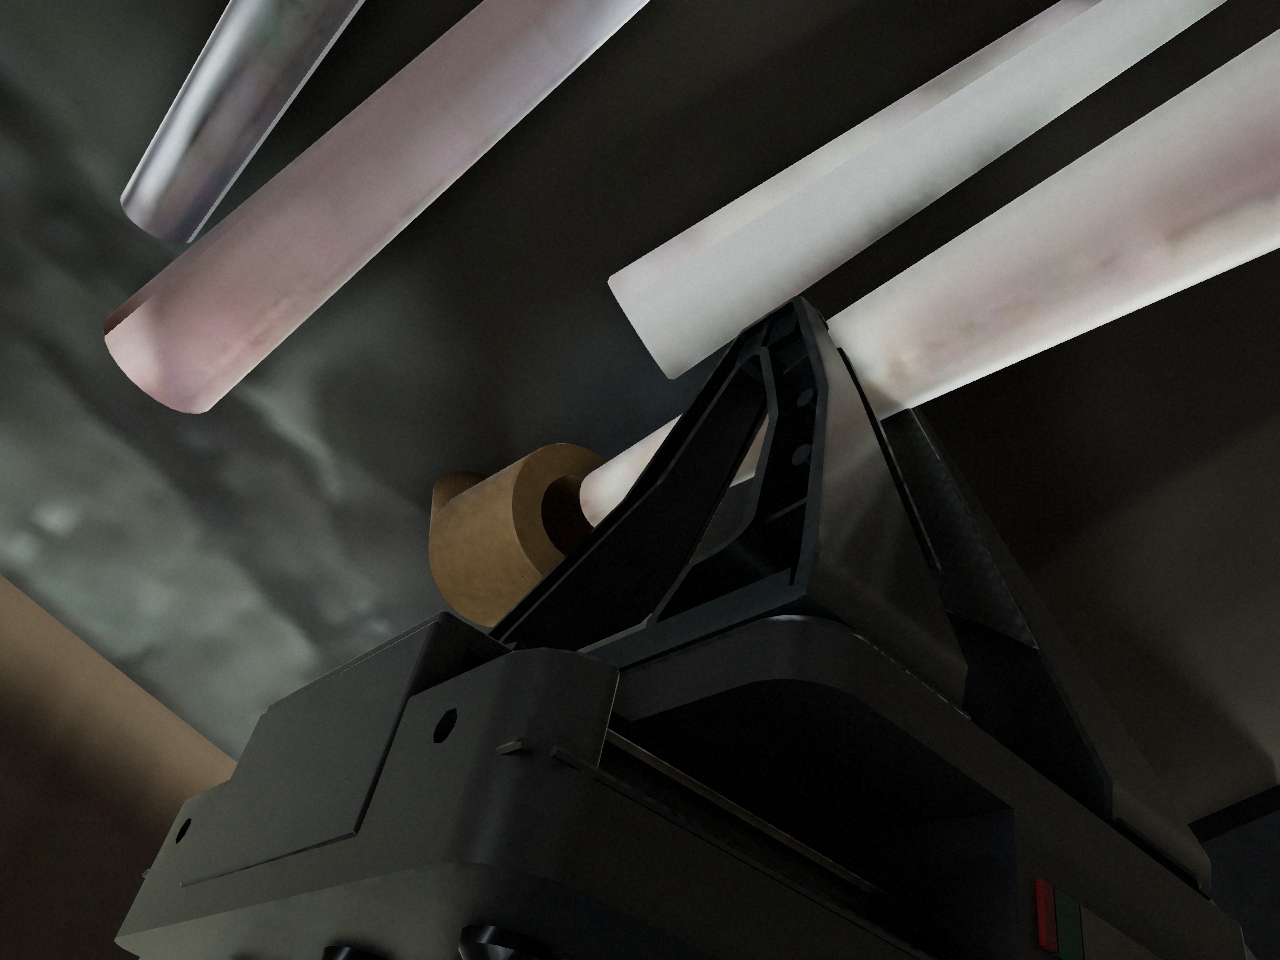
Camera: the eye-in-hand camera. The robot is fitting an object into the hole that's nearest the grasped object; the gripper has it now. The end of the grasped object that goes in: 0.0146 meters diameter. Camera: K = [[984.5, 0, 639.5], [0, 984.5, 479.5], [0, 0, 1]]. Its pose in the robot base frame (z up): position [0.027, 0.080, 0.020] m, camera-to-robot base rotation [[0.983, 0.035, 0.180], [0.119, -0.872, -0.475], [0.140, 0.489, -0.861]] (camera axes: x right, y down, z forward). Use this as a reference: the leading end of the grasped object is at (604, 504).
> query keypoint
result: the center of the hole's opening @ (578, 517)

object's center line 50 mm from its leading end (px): (801, 399)
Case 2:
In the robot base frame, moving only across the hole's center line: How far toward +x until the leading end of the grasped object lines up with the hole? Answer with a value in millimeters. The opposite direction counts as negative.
-3.8
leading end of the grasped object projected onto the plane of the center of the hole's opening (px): (597, 508)
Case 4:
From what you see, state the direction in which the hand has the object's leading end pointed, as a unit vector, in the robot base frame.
[-0.49, -0.70, -0.51]
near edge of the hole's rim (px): (546, 533)
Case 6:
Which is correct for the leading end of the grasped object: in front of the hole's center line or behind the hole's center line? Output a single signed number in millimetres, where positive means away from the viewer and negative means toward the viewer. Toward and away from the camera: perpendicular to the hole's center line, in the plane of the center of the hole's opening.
5.1
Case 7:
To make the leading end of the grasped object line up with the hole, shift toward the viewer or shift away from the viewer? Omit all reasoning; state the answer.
toward
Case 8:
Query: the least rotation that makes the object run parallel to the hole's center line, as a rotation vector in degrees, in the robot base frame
[3, -2, 0]
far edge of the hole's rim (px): (609, 503)
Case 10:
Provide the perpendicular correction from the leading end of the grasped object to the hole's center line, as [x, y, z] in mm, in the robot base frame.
[-3.8, -0.2, 3.5]
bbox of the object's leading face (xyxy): [577, 472, 631, 537]
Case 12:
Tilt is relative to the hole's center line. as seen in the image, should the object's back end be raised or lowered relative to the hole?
it should be lowered.
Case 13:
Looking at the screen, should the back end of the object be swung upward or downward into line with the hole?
downward
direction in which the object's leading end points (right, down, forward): [-0.64, 0.35, 0.69]
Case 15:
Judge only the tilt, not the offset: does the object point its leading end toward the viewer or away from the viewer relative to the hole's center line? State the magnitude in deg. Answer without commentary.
toward, 3 deg
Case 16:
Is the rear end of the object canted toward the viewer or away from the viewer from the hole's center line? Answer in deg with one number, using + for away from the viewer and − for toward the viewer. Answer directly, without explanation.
3
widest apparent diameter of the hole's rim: 90 px
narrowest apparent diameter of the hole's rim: 70 px
